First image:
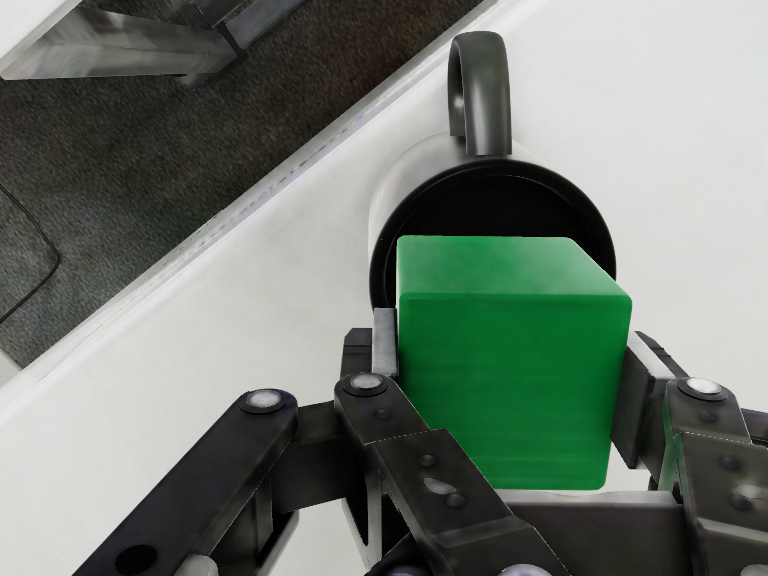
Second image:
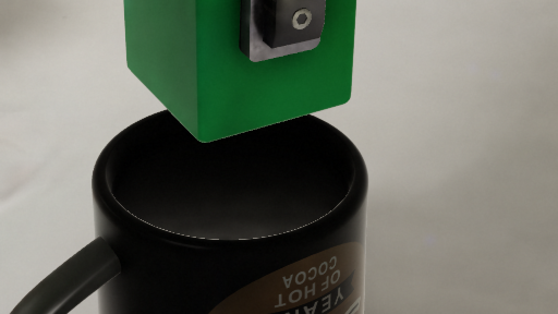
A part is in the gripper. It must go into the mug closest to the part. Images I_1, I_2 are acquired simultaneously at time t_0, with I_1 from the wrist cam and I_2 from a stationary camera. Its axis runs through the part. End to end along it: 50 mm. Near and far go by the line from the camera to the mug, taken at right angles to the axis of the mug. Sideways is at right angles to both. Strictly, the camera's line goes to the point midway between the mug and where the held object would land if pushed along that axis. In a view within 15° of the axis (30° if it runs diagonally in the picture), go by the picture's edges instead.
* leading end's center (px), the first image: (479, 315)
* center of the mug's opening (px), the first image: (493, 286)
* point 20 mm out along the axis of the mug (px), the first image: (503, 307)
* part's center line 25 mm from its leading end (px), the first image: (492, 352)
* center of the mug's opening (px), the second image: (230, 166)
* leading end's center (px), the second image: (236, 86)
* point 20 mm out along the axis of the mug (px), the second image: (230, 111)
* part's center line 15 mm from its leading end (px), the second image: (237, 40)
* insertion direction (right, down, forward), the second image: [-0.01, 0.84, 0.54]
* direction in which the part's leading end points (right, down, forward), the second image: [-0.02, 0.84, 0.54]
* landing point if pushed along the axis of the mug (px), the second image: (237, 184)
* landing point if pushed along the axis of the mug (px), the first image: (465, 278)
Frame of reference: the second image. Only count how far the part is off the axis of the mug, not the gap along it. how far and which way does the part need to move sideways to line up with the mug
2.1 mm left
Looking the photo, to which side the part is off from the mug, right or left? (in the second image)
Right
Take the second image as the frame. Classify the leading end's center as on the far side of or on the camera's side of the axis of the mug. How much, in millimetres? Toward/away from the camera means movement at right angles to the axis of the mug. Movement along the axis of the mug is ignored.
10.3 mm to the camera's side
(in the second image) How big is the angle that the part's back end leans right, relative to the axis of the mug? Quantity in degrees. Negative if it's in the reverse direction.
1
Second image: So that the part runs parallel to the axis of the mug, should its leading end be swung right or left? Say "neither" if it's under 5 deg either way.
neither
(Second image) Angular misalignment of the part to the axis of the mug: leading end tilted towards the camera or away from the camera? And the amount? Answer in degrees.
0 deg
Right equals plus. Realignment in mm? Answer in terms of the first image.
7.8 mm
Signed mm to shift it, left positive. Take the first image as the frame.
-7.8 mm
